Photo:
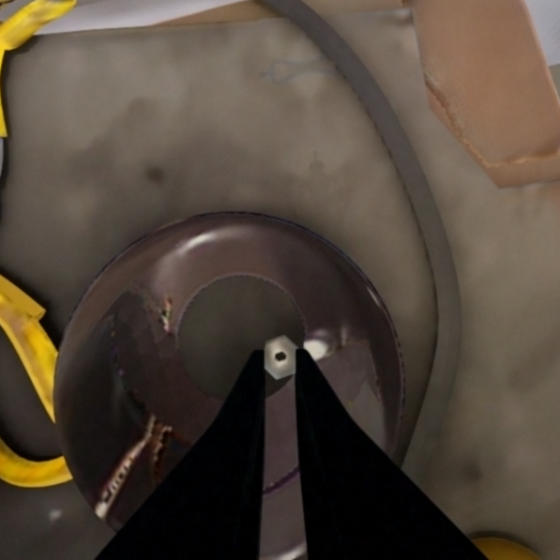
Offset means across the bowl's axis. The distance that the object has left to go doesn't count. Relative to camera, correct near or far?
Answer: Far
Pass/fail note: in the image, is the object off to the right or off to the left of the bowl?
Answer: Off to the right
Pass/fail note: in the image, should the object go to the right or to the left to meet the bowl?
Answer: To the left
